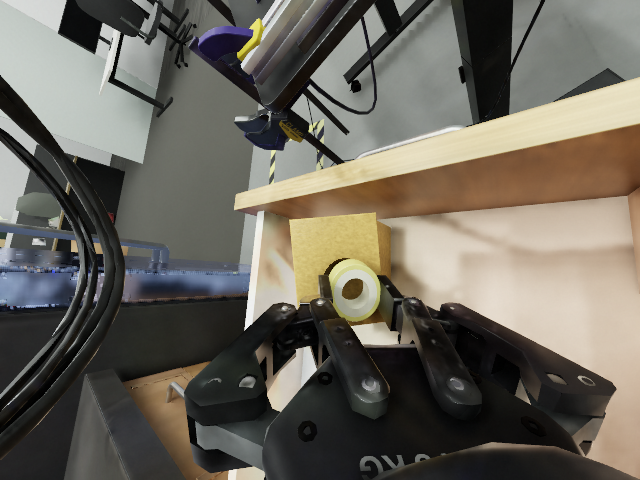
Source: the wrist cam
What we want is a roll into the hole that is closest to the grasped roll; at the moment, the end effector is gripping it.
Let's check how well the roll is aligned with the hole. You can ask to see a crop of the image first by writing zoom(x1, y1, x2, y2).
zoom(300, 220, 410, 330)
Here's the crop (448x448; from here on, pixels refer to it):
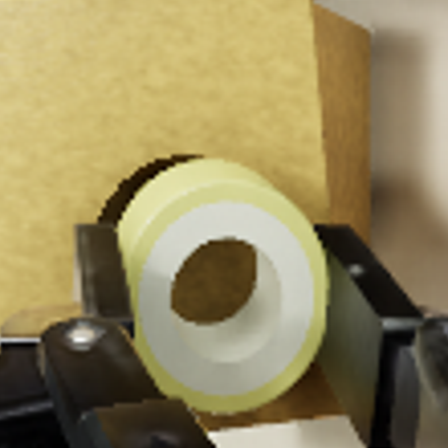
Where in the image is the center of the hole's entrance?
[188, 271]
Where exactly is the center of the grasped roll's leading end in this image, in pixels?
[207, 268]
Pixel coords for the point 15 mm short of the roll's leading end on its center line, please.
[224, 299]
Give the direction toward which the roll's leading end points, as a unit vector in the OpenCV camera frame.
[-0.06, -0.15, 0.99]
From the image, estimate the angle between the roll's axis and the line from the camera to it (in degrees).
22.8 degrees
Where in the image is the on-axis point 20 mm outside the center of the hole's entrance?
[211, 296]
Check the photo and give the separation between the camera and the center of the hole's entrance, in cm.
17.9 cm
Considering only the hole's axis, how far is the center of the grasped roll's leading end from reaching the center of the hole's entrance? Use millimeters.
Can't tell exactly at this size: about 0 to 9 mm. A closer look would help.
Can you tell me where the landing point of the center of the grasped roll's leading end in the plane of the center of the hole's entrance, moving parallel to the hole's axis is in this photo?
[201, 262]
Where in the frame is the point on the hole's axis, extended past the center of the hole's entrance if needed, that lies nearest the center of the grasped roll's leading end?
[193, 277]
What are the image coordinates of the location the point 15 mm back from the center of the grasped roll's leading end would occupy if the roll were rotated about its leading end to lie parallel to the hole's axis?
[225, 287]
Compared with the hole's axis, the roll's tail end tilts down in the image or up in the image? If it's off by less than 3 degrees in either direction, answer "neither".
Down
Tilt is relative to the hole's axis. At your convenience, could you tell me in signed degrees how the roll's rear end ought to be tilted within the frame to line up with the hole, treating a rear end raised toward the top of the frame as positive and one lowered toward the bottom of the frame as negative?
+8.3°
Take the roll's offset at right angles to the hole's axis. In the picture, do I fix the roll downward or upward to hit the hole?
Fix it downward in the picture.
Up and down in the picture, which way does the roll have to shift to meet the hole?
Down
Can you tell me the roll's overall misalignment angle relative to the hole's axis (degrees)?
8.3 degrees
